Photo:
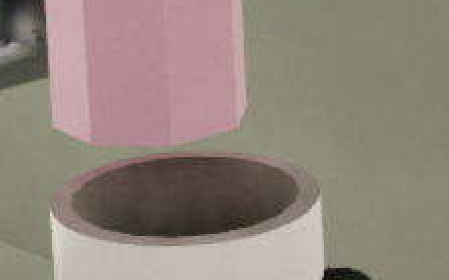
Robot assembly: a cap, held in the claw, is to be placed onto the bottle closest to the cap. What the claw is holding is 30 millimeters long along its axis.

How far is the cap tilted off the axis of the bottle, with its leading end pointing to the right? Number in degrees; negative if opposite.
0
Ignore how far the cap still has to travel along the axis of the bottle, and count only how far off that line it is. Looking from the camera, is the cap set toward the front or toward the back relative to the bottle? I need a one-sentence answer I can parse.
It is set toward the front.
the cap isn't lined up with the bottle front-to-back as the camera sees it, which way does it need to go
back, away from the camera
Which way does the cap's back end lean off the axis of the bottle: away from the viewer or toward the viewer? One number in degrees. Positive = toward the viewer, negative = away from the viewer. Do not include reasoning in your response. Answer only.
1
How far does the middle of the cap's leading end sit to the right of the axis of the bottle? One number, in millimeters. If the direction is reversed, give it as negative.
2.6
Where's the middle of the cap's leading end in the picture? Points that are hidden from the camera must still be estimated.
(184, 192)
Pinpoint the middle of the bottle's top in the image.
(152, 116)
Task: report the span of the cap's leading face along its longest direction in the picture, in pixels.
270 px
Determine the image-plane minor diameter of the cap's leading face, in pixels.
94 px
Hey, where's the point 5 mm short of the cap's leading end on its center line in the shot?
(188, 248)
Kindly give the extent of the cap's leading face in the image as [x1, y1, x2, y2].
[50, 150, 320, 246]
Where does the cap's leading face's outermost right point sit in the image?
(318, 183)
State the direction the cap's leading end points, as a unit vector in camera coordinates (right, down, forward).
[-0.06, -1.00, -0.05]
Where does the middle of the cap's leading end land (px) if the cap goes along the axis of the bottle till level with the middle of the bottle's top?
(181, 140)
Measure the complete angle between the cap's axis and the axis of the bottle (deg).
1°
